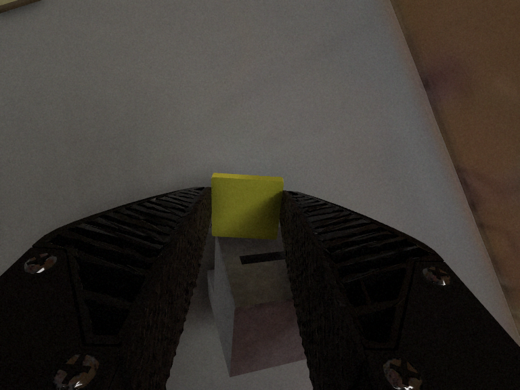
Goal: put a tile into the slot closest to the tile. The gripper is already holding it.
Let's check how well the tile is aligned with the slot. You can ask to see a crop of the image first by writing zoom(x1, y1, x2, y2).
zoom(150, 90, 380, 320)
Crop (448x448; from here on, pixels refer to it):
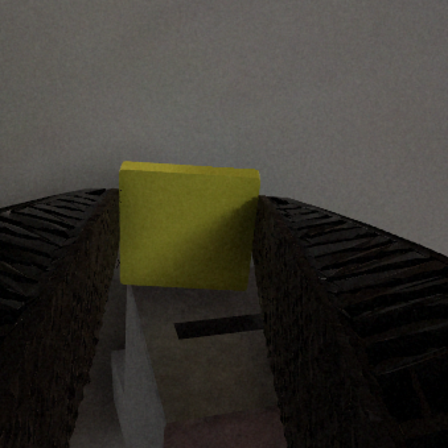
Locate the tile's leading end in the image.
[184, 282]
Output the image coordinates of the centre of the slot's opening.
[239, 323]
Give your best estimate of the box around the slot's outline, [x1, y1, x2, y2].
[173, 309, 303, 339]
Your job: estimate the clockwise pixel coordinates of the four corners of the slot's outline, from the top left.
[173, 323], [294, 309], [303, 324], [178, 339]
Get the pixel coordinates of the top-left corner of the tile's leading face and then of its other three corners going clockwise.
[122, 273], [245, 280], [246, 291], [120, 284]
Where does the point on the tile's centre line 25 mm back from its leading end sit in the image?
[190, 170]
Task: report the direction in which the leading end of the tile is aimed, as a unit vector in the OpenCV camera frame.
[-0.07, 0.88, 0.48]
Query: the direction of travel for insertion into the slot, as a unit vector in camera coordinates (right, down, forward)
[-0.09, 0.88, 0.46]
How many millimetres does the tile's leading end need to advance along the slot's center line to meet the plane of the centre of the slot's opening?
7 mm
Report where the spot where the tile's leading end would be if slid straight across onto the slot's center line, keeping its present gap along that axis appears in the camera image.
[243, 294]
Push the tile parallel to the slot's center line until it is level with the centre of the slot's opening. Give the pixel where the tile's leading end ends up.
[181, 311]
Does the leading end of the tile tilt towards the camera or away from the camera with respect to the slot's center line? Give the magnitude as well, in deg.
away, 1°
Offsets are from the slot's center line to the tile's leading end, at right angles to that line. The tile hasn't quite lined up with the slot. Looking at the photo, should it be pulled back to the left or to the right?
It should be pulled back to the right.
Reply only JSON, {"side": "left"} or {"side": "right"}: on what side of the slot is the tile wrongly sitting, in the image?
{"side": "left"}
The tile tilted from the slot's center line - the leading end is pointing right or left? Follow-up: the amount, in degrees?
right, 1°
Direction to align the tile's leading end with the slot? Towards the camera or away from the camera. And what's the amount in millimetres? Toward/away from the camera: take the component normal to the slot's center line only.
towards, 2 mm
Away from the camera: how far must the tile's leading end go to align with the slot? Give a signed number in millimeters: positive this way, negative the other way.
-2
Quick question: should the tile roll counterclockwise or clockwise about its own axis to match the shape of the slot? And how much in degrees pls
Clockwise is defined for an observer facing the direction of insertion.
counterclockwise, 16°
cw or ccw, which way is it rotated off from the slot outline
cw
